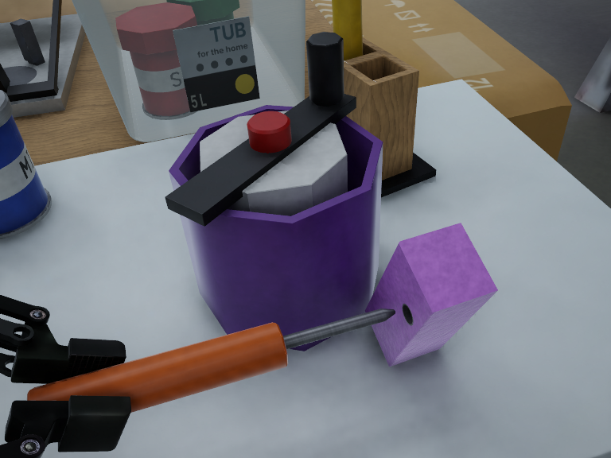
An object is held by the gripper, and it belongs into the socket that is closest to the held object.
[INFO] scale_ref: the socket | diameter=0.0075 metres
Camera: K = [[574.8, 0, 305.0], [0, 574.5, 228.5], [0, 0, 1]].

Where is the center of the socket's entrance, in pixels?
[407, 314]

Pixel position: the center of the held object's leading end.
[394, 311]

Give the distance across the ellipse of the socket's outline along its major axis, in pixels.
20

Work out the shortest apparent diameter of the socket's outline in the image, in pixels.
7

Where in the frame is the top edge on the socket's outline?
[404, 305]

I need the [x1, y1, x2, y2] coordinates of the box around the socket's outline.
[402, 305, 412, 324]

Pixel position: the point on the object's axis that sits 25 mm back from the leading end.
[333, 328]

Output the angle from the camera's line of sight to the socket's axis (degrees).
69

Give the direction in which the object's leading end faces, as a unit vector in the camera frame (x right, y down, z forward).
[0.95, -0.22, 0.24]

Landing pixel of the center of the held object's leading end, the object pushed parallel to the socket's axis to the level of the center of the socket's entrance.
[400, 309]

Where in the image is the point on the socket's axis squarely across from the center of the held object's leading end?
[401, 316]

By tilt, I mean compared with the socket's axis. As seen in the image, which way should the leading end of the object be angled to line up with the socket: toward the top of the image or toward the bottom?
top

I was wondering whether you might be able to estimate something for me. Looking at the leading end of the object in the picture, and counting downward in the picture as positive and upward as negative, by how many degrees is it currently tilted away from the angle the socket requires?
+3°

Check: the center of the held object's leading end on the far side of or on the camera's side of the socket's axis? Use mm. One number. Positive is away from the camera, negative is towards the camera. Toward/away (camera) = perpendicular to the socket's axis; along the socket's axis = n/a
5

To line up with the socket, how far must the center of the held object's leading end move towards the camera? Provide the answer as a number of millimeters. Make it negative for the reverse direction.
5
